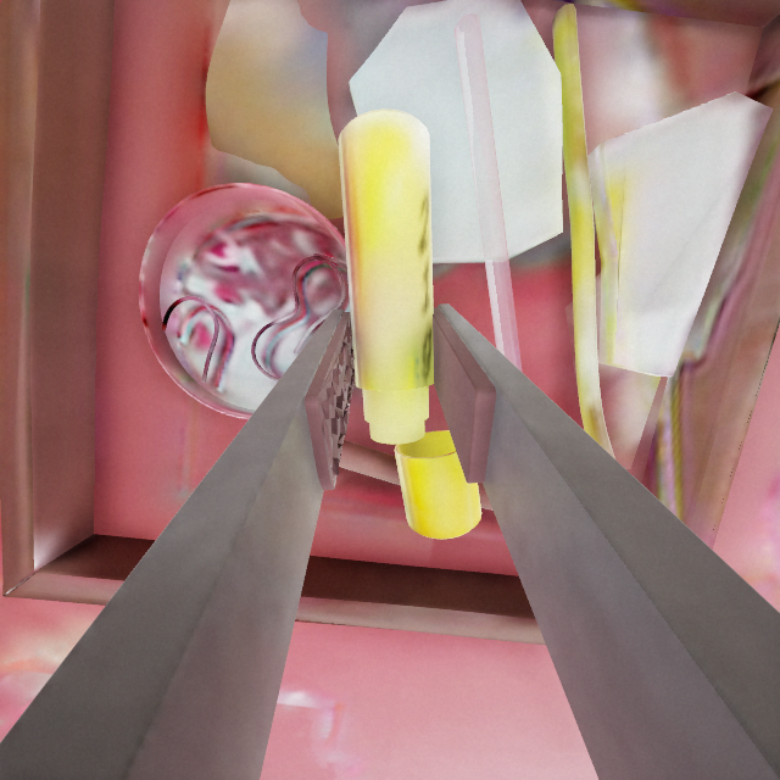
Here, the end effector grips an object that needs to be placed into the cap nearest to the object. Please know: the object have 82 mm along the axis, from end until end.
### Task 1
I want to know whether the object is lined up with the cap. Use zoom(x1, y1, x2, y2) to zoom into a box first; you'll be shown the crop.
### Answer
zoom(260, 160, 570, 470)
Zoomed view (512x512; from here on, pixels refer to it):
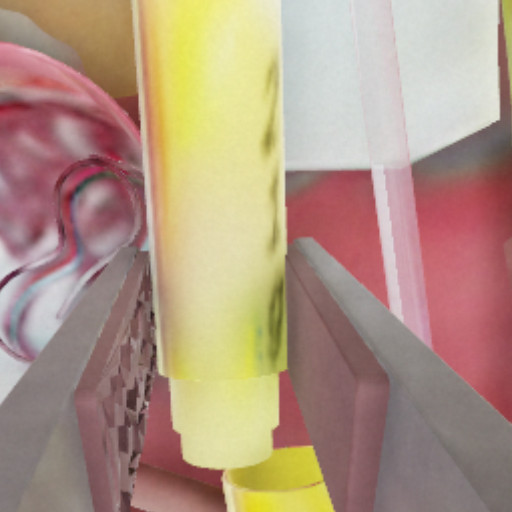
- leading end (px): (227, 452)
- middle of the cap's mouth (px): (284, 467)
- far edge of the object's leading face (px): (227, 438)
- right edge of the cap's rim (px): (340, 459)
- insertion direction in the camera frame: [0.17, 0.97, 0.17]
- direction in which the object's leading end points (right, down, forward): [0.05, 0.98, 0.19]
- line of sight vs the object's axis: 71 degrees
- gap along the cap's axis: 4.5 mm
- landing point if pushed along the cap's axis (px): (231, 474)
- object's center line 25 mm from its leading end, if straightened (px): (204, 323)
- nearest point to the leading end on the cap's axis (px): (281, 445)

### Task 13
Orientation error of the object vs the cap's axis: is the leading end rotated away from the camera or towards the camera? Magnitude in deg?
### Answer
1 degree away

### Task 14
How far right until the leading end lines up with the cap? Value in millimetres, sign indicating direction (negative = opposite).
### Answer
10.3

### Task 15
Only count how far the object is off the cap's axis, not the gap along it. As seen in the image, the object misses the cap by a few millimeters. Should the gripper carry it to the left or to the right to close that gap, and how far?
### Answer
To the right, 10.3 mm

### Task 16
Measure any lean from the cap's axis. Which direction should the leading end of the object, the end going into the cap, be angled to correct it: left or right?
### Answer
right
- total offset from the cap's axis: 10.4 mm
